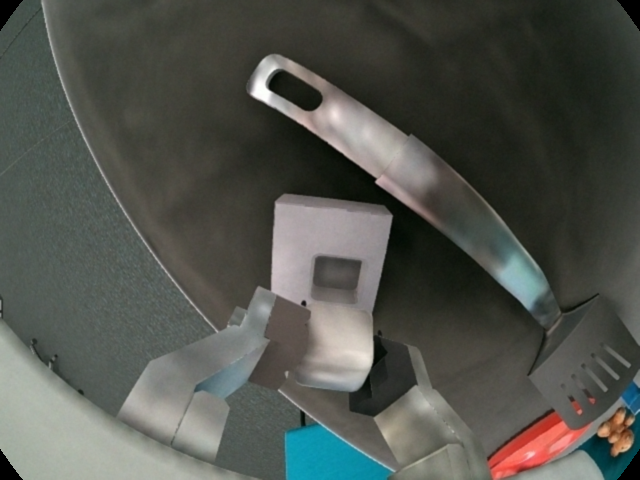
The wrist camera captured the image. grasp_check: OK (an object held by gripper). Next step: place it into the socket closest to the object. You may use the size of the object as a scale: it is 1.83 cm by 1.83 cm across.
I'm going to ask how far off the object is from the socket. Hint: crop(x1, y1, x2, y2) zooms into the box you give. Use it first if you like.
crop(220, 220, 450, 450)
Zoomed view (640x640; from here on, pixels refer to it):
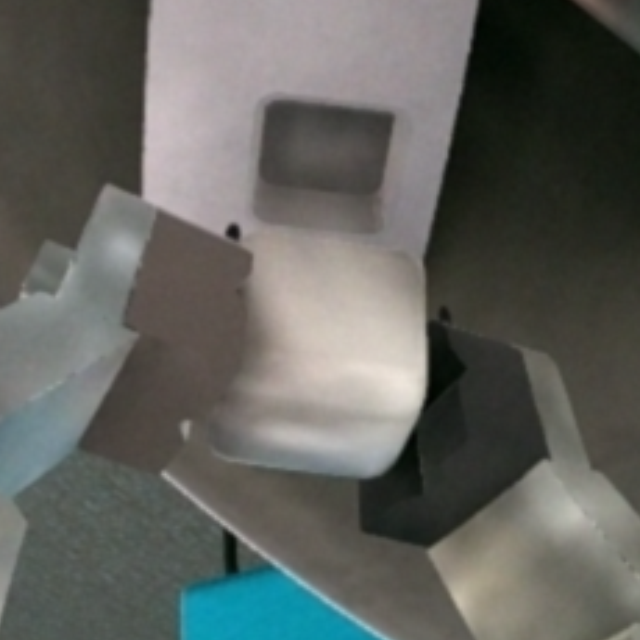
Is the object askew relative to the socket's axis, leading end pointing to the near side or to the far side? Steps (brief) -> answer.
If it were straight, the object would be seen about 37° from end-on
It's seen about 52° from end-on
Its tail end leans 52 - 37 = 15° to the far side, so its leading end points to the near side
So: Near side
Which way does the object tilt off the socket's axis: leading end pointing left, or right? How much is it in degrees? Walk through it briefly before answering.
Leading end at (322, 283)
10 mm back along its center line: (313, 365)
If it were straight, that would be at (321, 348)
The difference has a component of 7.6 px left
At about 10.9 px/mm, that's 7.6 / 10.9 = 0.7 mm
Its tail end leans asin(0.7 / 10) = 4° that way, so its leading end points right
So: 4° right
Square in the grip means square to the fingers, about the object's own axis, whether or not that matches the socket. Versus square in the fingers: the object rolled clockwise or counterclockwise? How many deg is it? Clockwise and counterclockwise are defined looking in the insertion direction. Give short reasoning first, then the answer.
Across its leading end, its midline runs from (236, 271) to (407, 293)
Square in the fingers, that would run from (243, 252) to (396, 311)
So it's rolled about 21° counterclockwise
So: 21° counterclockwise
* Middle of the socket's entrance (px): (326, 170)
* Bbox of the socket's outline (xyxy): [249, 96, 409, 236]
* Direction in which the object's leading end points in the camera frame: [0.12, -0.55, 0.82]
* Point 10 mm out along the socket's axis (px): (326, 209)
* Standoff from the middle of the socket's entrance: 25.4 mm
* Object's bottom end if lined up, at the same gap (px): (326, 286)
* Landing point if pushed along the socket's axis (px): (323, 168)
